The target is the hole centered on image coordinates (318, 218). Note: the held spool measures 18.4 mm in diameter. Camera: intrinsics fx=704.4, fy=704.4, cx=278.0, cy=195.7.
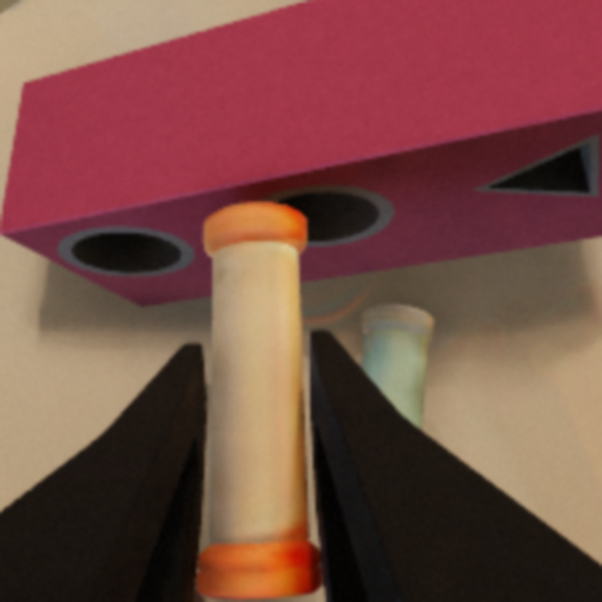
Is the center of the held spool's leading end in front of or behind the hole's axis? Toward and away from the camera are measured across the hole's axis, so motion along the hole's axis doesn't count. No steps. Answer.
In front

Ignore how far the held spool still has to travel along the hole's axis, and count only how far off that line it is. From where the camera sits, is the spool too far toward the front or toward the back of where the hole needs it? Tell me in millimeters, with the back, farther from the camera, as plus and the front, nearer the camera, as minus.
-16.6 mm

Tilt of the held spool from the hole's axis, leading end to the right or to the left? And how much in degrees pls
0°
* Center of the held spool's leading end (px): [254, 219]
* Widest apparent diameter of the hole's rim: 119 px
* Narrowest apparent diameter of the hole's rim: 49 px
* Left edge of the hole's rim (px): [258, 220]
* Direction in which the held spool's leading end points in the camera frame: [-0.03, -0.91, 0.42]
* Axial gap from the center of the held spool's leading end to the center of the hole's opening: 7.4 mm
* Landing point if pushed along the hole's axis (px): [254, 183]
